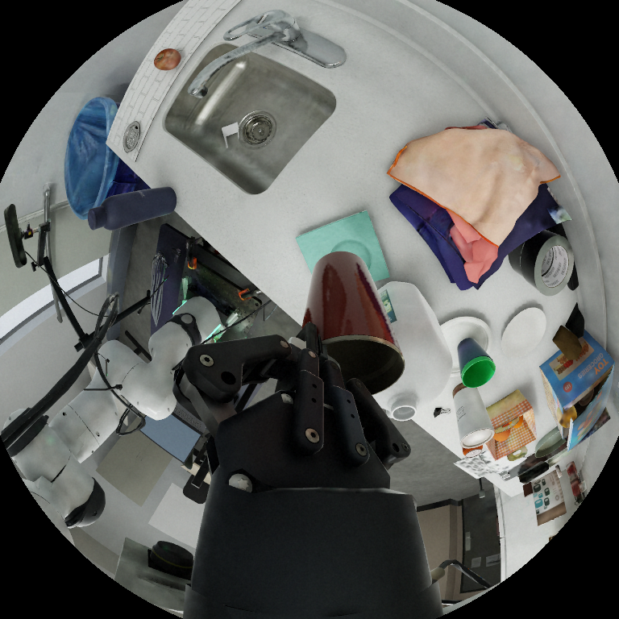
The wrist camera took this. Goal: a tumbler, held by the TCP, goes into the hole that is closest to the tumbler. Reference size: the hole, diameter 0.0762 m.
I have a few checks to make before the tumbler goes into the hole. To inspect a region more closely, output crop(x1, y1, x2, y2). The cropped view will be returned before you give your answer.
crop(220, 150, 460, 390)
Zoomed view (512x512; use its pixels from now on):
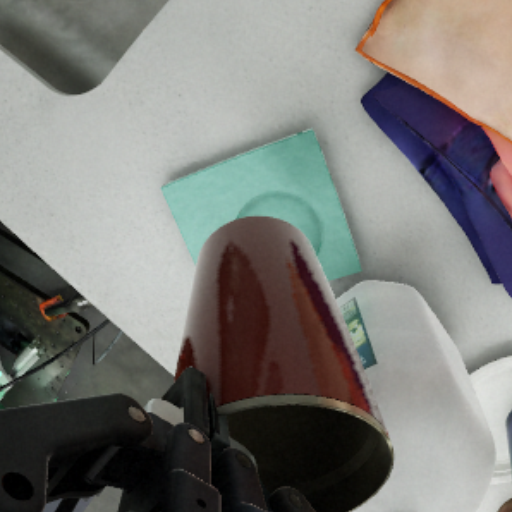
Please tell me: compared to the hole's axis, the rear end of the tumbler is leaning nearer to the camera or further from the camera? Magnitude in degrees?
10° further
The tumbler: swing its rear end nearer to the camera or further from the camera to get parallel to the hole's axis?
Nearer
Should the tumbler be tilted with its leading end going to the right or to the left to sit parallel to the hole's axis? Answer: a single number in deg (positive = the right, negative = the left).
14
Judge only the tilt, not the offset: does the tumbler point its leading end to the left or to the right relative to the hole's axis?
Left
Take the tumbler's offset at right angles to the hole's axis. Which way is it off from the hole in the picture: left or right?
Left
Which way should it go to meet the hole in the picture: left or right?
Right
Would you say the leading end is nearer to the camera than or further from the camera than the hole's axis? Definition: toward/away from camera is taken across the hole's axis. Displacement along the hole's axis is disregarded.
Nearer
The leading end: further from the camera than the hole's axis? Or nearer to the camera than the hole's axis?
Nearer
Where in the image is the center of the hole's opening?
[277, 234]
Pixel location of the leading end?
[256, 267]
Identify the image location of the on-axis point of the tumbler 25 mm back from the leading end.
[259, 293]
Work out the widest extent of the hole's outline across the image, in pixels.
89
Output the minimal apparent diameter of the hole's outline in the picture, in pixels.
84
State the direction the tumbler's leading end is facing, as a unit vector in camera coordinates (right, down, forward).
[0.05, -0.66, 0.75]
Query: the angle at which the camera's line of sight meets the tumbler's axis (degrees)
33
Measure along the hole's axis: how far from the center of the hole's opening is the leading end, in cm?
Hard to tell from this far: about 11.8 to 16.1 cm. A closer look would settle it.
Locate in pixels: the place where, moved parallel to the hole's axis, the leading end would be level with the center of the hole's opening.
[276, 210]
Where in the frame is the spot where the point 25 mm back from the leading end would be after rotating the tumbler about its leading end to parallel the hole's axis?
[250, 283]
